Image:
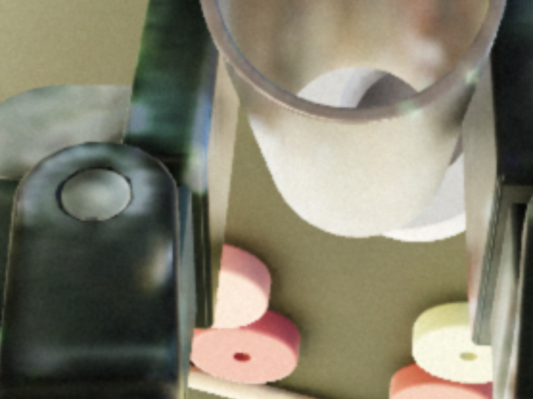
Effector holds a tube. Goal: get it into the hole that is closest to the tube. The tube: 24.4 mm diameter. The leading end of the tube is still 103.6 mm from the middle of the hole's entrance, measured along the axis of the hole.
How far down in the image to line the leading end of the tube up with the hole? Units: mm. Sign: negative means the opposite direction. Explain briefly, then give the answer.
Leading end at (358, 146), hole at (406, 114)
Gap along the axis ≈ 103.6 mm
Pushed straight in, it lands at (409, 203)
Its miss has a component of 88.7 px down in the image
Scale that way ≈ 4.96 px/mm
Offset = 88.7 / 4.96 = 17.9 mm
=> -17.9

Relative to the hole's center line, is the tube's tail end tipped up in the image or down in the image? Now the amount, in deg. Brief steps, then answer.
Leading end at (358, 146)
50 mm back along its center line: (356, 71)
If it were straight, that would be at (311, 93)
The difference has a component of 22.1 px up in the image
At about 9.64 px/mm, that's 22.1 / 9.64 = 2.3 mm
Its tail end leans asin(2.3 / 50) = 3° that way, so its leading end points down in the image
=> Up, 3°

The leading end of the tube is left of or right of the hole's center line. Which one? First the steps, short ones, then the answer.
Leading end at (358, 146), hole at (406, 114)
Gap along the axis ≈ 103.6 mm
Pushed straight in, it lands at (409, 203)
Its miss has a component of 3.2 px right
Scale that way ≈ 4.98 px/mm
Offset = 3.2 / 4.98 = 0.6 mm
=> Right

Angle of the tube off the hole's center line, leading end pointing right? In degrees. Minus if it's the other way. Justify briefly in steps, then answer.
Leading end at (358, 146)
50 mm back along its center line: (356, 71)
If it were straight, that would be at (311, 93)
The difference has a component of 45.0 px right
At about 9.67 px/mm, that's 45.0 / 9.67 = 4.7 mm
Its tail end leans asin(4.7 / 50) = 5° that way, so its leading end points left
=> -5
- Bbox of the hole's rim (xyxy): [338, 47, 474, 182]
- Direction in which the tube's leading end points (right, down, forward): [-0.01, 0.14, 0.99]
